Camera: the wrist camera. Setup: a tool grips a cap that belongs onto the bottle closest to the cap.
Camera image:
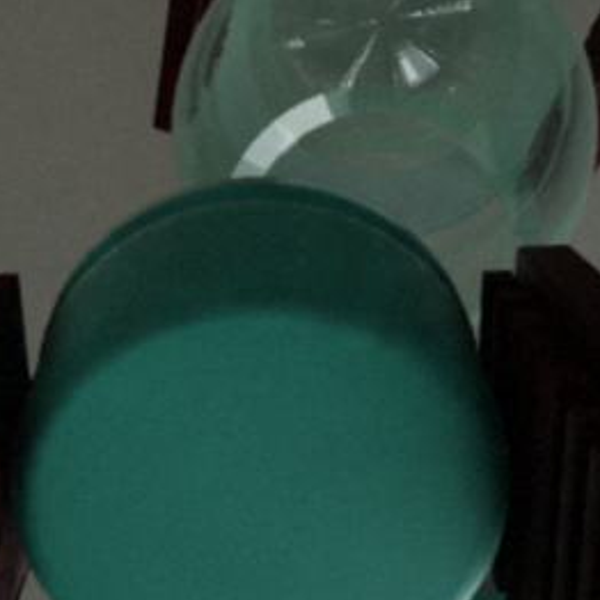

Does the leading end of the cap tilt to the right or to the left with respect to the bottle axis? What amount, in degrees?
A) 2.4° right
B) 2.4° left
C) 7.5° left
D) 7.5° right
C

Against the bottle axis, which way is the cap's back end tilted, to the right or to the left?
right

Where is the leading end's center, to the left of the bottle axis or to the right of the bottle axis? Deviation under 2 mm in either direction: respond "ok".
left

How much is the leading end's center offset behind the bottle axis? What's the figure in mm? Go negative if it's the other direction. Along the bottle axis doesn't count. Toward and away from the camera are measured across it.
1.2

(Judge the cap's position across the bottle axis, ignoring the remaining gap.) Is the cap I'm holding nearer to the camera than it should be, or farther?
It's farther than it should be.

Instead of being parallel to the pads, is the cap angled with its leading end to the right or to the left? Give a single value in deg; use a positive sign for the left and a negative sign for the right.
0.3

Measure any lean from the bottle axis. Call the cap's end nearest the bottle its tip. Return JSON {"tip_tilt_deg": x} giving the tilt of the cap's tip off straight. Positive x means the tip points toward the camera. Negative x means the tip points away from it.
{"tip_tilt_deg": 3.4}

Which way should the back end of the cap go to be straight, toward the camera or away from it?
Toward the camera, by 3.4°.
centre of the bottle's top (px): (375, 246)
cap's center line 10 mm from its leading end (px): (260, 453)
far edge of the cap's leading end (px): (236, 549)
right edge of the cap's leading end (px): (469, 398)
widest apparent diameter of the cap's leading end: 430 px
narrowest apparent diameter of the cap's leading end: 371 px
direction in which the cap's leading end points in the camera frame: [-0.01, -0.43, 0.90]
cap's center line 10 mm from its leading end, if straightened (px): (242, 443)
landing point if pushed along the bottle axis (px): (293, 245)
